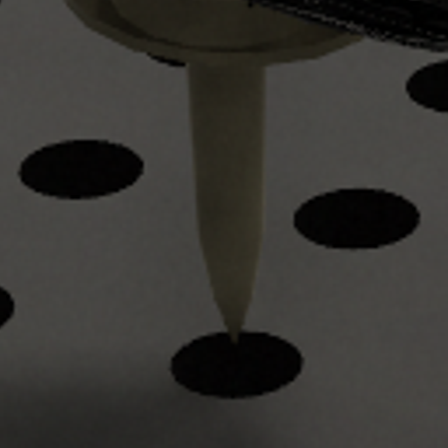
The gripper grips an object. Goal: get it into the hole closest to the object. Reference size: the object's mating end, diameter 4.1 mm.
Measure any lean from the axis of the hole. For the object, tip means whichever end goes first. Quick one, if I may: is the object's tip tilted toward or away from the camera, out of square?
Away

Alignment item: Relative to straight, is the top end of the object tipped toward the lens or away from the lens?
The top end is tipped 8.2° toward the lens.

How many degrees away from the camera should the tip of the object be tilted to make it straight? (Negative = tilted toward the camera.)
-8.2°
